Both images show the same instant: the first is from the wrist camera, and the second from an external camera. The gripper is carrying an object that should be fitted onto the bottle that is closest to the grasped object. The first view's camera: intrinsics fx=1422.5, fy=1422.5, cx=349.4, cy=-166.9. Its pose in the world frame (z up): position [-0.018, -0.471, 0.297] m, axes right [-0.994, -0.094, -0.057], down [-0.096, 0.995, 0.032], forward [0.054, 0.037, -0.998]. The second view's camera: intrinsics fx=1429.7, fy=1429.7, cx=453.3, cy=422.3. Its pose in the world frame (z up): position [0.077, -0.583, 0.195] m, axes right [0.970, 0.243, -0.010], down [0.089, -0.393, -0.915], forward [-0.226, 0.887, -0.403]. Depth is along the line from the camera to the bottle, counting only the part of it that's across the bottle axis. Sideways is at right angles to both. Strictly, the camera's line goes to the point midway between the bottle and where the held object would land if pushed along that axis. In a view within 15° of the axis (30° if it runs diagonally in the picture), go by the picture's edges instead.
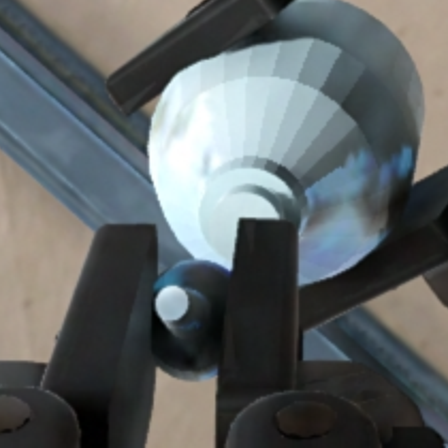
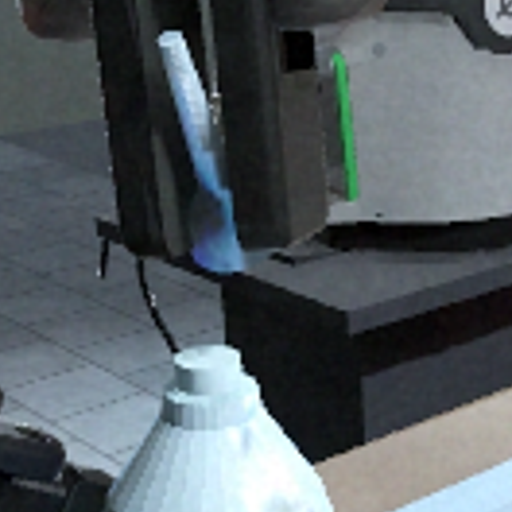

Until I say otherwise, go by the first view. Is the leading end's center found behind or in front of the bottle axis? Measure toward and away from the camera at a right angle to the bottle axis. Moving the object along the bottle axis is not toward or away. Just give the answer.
Behind
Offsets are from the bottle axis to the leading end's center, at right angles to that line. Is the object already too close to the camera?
No
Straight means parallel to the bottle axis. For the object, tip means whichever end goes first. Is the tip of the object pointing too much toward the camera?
No
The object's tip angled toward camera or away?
away
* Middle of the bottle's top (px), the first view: [244, 228]
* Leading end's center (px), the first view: [195, 319]
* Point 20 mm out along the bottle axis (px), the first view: [221, 285]
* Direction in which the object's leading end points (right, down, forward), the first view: [-0.02, 0.38, 0.92]
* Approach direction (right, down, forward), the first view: [0.06, -0.03, 1.00]
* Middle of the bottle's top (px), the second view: [207, 357]
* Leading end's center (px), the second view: [237, 240]
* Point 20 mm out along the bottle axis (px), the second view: [195, 214]
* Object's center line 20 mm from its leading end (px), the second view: [197, 118]
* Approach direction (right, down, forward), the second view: [0.01, 0.92, 0.40]
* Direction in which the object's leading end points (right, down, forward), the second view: [0.14, 0.67, 0.73]
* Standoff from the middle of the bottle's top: 15 mm
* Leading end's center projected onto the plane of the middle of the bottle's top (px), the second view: [245, 343]
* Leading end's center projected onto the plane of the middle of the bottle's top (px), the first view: [215, 273]
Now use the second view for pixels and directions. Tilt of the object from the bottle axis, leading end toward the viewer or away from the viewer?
Away
